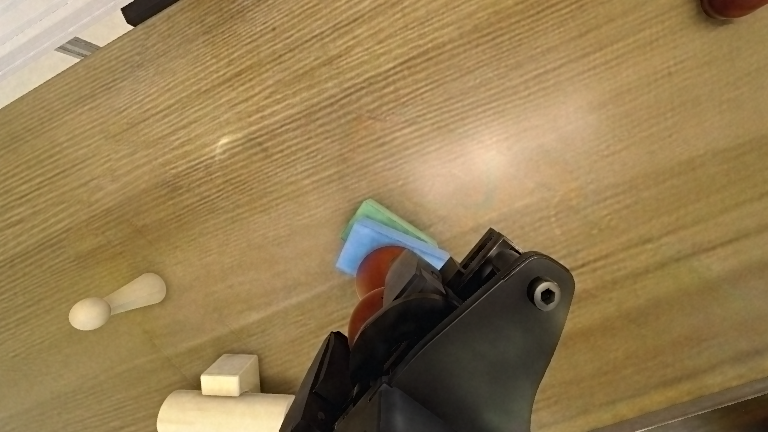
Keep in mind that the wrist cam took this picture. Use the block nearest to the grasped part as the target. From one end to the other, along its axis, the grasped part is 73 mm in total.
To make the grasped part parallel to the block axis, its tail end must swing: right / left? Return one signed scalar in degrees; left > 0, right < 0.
4
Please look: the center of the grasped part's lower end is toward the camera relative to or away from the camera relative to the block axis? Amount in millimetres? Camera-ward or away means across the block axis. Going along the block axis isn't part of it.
6.2 mm away
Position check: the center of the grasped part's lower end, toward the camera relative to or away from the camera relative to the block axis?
away
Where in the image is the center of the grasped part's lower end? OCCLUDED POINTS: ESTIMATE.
(392, 281)
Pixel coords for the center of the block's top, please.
(393, 266)
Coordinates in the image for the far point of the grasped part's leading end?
(384, 316)
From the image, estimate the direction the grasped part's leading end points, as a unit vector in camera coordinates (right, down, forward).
[0.03, -0.12, 0.99]
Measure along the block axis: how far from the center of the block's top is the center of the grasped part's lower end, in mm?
6.1 mm
